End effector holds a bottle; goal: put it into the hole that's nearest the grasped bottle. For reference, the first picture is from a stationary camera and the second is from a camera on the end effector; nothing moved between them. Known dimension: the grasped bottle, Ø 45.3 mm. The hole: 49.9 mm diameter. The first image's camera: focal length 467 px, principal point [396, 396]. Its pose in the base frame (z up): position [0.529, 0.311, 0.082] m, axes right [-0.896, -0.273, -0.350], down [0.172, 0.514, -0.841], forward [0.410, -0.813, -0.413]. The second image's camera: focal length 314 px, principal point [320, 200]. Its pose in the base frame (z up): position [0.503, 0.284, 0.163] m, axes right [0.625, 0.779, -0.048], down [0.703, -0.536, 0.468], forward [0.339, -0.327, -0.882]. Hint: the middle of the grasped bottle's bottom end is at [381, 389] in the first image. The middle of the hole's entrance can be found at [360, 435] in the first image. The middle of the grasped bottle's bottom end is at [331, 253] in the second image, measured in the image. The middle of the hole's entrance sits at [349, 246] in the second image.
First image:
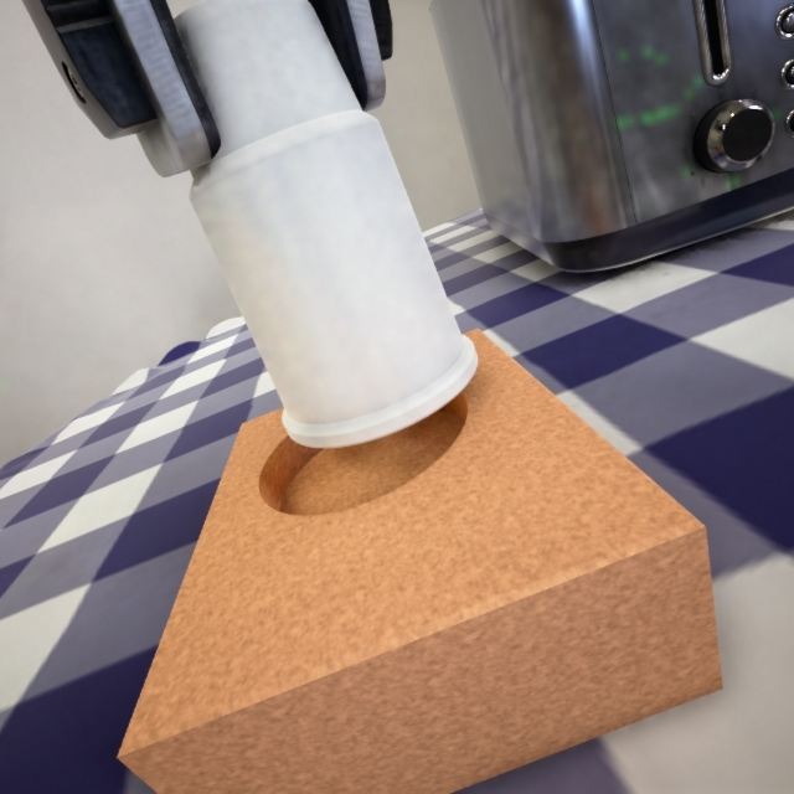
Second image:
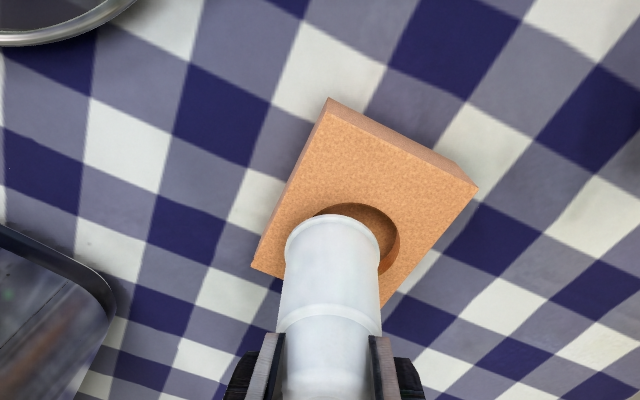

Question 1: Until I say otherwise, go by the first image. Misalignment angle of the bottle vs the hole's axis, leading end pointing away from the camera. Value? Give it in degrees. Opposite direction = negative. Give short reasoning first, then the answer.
Leading end at [381, 389]
50 mm back along its center line: [283, 156]
If it were straight, that would be at [281, 156]
The difference has a component of 0.4 px away from the camera
At about 0.62 px/mm, that's 0.4 / 0.62 = 0.6 mm
Its back end leans asin(0.6 / 50) = 1° that way, so its leading end points towards the camera
Answer: -1

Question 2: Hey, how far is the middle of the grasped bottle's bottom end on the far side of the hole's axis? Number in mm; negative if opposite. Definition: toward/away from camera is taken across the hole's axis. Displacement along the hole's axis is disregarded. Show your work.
The first image: leading end at [381, 389], hole at [360, 435]
The second image: leading end at [331, 253], hole at [349, 246]
Let g be the gap along the axis, d the offset away from the first image's camera, and s the offset to the right in the first image
s ≈ 8.5 mm
In the first image it looks 7.5 mm out along the axis: 0.89 g + 0.45 d - 0.02 s = 7.5
In the second image it looks -8.7 mm across the axis (right is positive): -0.43 d - 0.9 s = -8.7
Solving: g = 7.4 mm, d = 2.4 mm
Answer: 2.4
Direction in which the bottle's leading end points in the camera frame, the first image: [0.35, 0.85, 0.40]
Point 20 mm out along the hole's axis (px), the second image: [351, 272]
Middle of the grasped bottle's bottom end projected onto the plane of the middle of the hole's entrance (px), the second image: [332, 244]
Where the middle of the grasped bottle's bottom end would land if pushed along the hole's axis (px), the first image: [392, 416]
